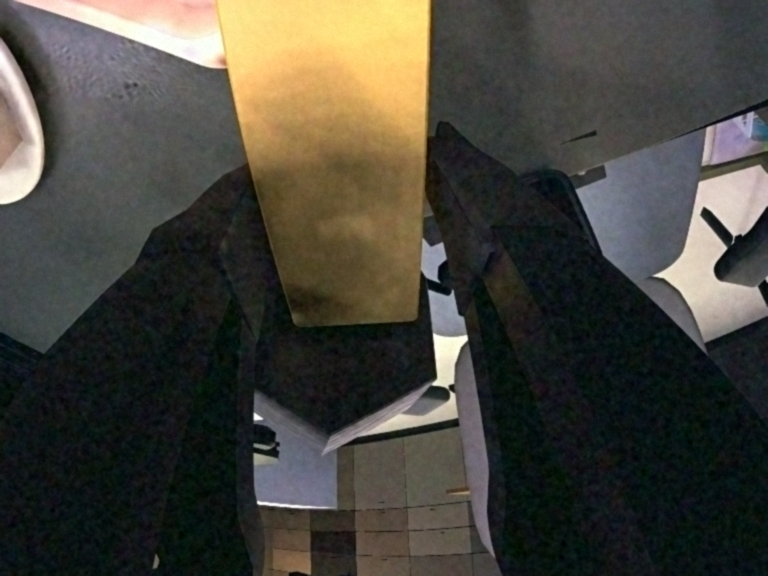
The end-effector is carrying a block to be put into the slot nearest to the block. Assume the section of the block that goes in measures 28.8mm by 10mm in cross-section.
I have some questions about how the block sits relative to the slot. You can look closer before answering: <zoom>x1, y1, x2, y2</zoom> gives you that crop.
<zoom>200, 0, 630, 430</zoom>
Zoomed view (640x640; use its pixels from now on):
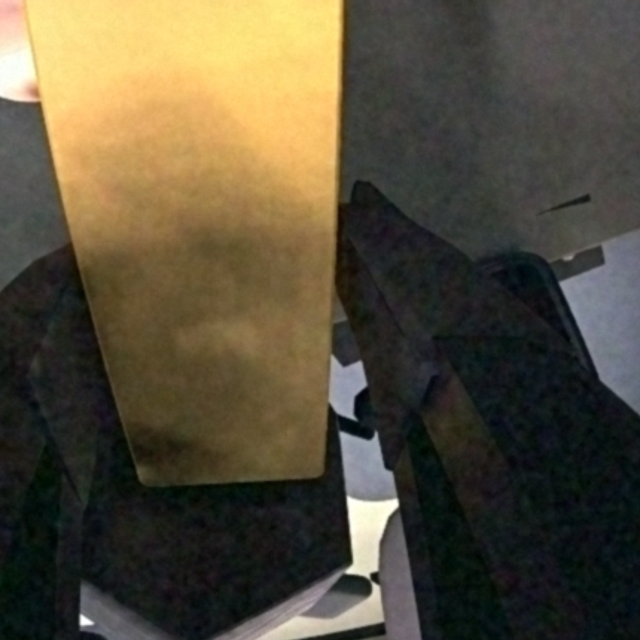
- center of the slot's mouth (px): [198, 470]
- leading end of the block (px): [231, 459]
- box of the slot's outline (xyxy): [107, 435, 286, 506]
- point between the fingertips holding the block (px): [208, 229]
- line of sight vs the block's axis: 40 degrees
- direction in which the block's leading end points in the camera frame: [0.02, 0.68, 0.73]
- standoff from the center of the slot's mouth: 5.0 mm
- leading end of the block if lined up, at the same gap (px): [202, 455]
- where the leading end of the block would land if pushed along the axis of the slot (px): [226, 474]
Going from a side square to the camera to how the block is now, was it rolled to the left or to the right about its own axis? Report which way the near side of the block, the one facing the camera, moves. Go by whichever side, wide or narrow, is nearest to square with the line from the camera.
left
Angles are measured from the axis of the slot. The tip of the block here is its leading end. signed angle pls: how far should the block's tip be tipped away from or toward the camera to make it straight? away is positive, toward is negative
+6°
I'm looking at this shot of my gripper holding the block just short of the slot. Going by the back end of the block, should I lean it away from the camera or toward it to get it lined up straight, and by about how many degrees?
Toward the camera, 6°
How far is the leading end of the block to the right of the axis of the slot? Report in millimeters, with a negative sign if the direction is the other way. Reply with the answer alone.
+4.7
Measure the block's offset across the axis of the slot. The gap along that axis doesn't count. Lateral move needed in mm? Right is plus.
-4.7 mm
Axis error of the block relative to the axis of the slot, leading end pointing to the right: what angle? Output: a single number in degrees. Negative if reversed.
+15
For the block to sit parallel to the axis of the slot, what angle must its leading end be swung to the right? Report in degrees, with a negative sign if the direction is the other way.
-15
